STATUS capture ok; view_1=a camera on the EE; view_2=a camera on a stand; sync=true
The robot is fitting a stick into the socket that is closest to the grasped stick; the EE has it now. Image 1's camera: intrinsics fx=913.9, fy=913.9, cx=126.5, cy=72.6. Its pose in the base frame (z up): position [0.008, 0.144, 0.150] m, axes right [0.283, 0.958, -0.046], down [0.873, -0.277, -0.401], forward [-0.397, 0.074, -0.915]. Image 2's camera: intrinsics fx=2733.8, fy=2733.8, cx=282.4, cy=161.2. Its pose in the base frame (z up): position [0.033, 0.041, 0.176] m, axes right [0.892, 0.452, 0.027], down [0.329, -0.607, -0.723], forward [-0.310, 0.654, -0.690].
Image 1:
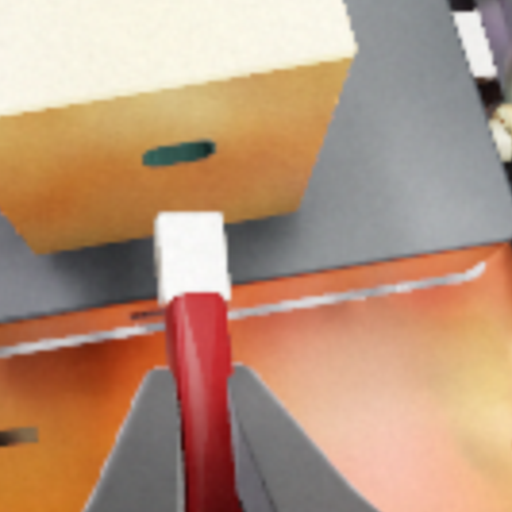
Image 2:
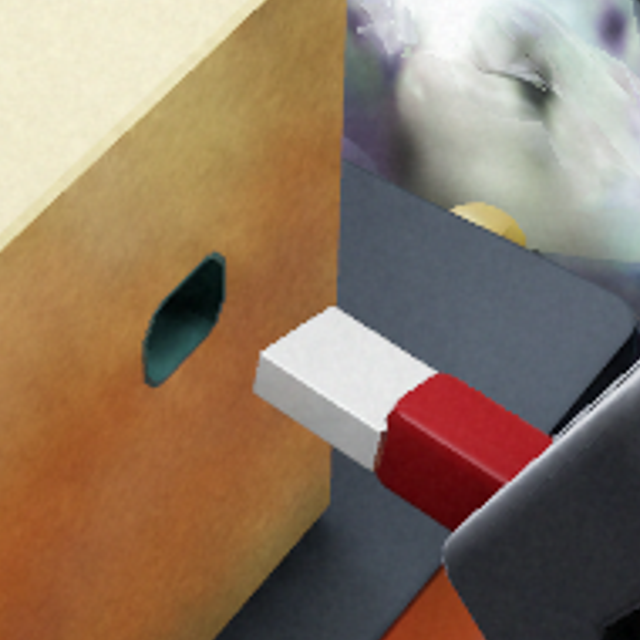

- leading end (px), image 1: (187, 216)
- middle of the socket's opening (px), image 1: (179, 154)
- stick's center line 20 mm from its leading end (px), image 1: (201, 387)
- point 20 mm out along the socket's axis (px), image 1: (207, 307)
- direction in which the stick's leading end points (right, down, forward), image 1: [-0.05, -0.92, 0.39]
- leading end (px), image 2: (291, 347)
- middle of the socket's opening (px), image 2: (185, 320)
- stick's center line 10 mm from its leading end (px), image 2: (407, 423)
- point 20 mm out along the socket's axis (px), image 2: (425, 448)
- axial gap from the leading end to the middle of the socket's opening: 9.4 mm
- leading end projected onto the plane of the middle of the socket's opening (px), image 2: (179, 288)
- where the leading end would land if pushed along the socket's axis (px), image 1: (174, 145)
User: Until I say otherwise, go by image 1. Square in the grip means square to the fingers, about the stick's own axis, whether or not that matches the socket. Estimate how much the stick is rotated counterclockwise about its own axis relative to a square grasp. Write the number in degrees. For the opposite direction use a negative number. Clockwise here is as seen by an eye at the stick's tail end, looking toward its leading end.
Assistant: -11
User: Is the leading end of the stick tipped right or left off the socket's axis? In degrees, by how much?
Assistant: 6 degrees right
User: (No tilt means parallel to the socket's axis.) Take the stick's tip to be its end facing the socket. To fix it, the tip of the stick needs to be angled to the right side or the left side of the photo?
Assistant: It needs to be angled to the left side.
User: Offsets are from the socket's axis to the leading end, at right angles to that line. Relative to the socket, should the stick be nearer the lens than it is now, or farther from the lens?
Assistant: Farther
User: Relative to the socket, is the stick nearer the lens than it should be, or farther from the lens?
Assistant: Nearer
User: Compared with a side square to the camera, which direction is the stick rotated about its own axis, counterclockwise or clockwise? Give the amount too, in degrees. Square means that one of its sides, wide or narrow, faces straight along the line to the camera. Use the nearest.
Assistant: Hard to tell from this view: somewhere between 36 degrees clockwise and 8 degrees clockwise. A closer look or another angle would help.
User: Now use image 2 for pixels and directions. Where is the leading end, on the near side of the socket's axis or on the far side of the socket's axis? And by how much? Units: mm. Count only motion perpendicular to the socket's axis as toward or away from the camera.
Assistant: 3.4 mm to the near side
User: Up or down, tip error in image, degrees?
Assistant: Up 5°
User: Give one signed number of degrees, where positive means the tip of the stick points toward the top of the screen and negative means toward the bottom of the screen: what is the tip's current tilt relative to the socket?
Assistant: 5
